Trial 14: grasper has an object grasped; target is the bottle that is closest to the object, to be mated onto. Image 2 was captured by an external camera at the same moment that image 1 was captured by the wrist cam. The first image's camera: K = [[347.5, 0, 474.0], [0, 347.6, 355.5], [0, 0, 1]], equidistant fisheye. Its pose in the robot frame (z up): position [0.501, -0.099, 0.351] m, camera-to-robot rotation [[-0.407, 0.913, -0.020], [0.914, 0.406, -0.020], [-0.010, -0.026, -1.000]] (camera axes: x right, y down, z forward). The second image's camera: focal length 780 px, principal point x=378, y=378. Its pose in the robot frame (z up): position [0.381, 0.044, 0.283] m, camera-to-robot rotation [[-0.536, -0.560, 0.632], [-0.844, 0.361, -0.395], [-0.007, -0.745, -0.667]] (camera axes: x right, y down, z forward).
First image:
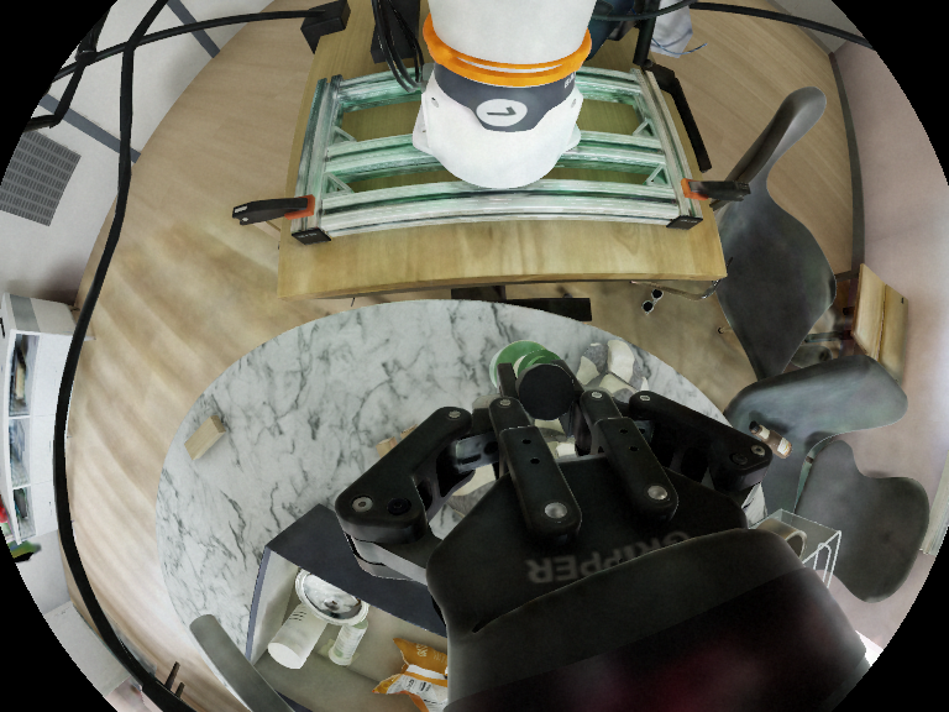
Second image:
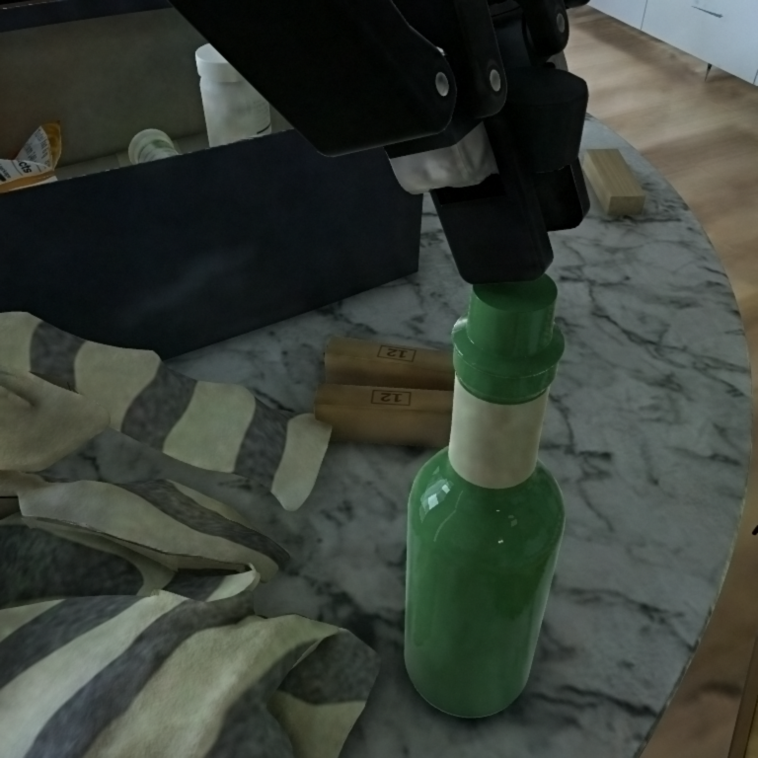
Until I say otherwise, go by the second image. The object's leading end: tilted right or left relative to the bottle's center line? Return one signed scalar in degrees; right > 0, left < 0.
1
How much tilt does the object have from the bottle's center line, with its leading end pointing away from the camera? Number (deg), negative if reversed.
0
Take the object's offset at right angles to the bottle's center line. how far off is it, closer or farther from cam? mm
farther, 10.6 mm
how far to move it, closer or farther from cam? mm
closer, 10.6 mm
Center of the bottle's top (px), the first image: x=547, y=375
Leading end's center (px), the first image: x=540, y=390
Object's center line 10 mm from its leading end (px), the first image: x=544, y=392
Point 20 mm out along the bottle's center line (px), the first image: x=556, y=377
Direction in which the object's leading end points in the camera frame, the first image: [0.00, 0.02, 1.00]
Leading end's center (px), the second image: x=526, y=150
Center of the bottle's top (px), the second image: x=514, y=286
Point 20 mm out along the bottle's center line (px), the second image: x=524, y=211
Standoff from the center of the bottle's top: 29.1 mm
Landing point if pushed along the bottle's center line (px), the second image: x=512, y=261
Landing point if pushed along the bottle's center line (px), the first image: x=529, y=386
